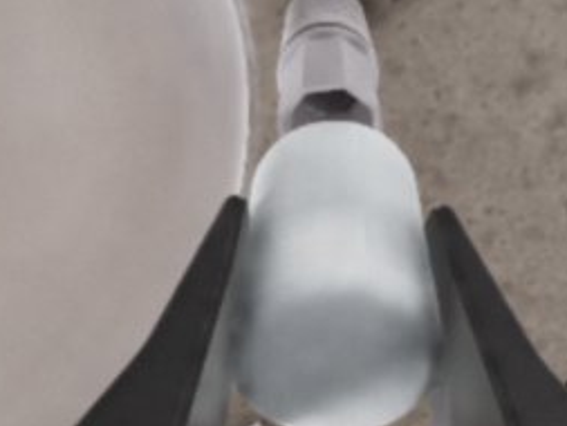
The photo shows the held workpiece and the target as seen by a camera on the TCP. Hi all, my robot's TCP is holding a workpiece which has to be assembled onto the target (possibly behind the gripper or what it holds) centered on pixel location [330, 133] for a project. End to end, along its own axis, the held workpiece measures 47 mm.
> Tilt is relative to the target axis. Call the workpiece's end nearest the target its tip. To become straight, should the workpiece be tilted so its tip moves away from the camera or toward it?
It should be tilted so its tip moves away from the camera.
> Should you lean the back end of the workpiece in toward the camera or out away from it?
toward
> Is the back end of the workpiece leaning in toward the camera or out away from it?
away
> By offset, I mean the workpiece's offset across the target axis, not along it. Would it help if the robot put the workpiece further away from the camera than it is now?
Yes
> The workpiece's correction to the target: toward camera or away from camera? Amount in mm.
Away from camera, 0.9 mm.
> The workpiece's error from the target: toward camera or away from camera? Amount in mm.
Toward camera, 0.9 mm.
